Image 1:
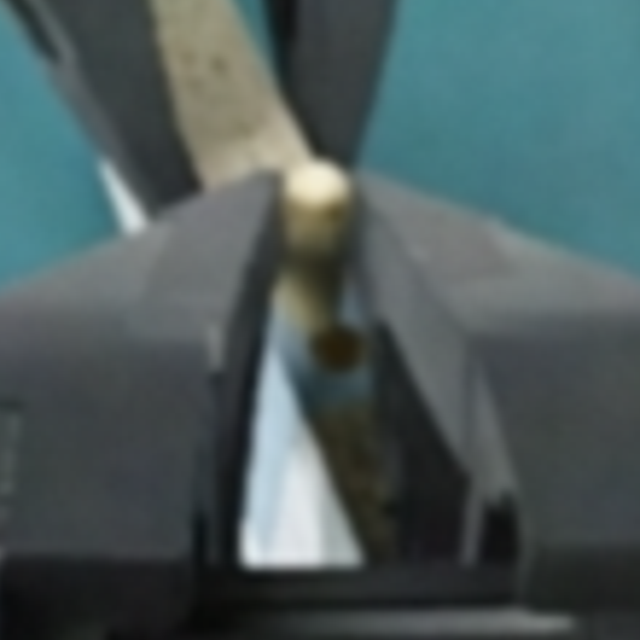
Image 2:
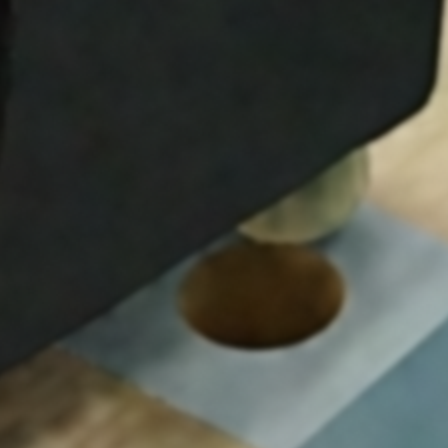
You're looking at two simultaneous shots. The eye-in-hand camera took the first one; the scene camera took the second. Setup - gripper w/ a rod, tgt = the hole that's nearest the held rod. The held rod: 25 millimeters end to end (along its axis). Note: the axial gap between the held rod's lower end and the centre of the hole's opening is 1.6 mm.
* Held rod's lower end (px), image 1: (311, 313)
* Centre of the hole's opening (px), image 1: (337, 347)
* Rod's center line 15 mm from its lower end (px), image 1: (315, 239)
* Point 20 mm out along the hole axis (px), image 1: (357, 245)
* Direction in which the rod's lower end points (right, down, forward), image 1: [0.04, 0.64, 0.77]
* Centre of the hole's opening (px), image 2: (262, 295)
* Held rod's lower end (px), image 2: (293, 202)
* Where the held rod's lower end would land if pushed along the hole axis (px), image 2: (295, 227)
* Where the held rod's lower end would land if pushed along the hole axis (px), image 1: (310, 321)
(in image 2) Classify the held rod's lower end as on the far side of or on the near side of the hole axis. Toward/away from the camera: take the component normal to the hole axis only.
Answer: Far side
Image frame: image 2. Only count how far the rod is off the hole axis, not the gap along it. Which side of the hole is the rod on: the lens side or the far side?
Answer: the far side
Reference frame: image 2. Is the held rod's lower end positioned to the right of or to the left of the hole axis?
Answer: Right
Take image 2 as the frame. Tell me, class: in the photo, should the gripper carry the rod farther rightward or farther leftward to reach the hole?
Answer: It should carry it farther leftward.
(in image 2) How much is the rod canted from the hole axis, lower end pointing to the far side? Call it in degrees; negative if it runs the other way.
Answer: -3
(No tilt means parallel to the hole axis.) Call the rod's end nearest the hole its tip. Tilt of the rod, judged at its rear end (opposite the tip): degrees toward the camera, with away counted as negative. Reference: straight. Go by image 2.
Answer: -3°
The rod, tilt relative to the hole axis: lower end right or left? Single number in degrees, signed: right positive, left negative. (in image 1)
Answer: +4
